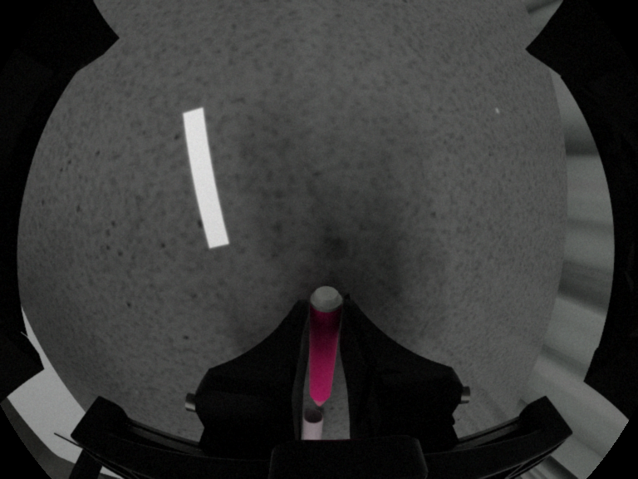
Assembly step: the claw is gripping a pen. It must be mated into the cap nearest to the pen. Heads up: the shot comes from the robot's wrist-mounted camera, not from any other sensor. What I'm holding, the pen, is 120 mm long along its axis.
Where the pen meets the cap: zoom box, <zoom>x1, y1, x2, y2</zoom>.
<zoom>260, 370, 360, 470</zoom>
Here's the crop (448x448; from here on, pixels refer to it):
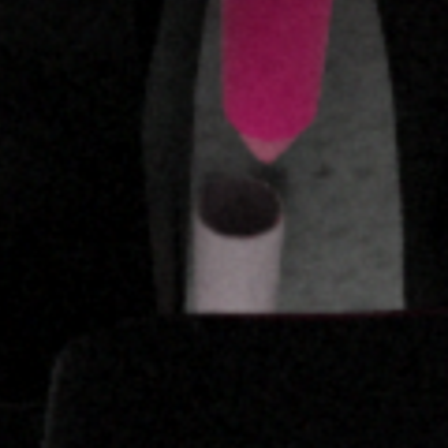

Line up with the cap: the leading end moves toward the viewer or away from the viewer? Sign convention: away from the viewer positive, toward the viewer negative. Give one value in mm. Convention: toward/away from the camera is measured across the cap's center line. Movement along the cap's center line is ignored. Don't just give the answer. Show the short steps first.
Leading end at [266, 156], cap at [239, 207]
Gap along the axis ≈ 10.0 mm
Pushed straight in, it lands at [264, 188]
Its miss has a component of 19.8 px away from the viewer
Scale that way ≈ 4.03 px/mm
Offset = 19.8 / 4.03 = 4.9 mm
Answer: -4.9

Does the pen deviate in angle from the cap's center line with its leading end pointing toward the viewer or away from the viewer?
Away

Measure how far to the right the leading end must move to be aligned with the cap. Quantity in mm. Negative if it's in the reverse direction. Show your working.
Leading end at [266, 156], cap at [239, 207]
Gap along the axis ≈ 10.0 mm
Pushed straight in, it lands at [264, 188]
Its miss has a component of 23.4 px to the right
Scale that way ≈ 5.53 px/mm
Offset = 23.4 / 5.53 = 4.2 mm
Answer: -4.2

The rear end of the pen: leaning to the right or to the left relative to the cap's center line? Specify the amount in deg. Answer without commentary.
0°
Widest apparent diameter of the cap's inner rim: 80 px
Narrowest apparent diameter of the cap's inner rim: 58 px
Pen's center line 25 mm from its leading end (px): [270, 94]
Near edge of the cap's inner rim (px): [237, 237]
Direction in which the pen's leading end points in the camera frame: [-0.03, 0.89, 0.45]
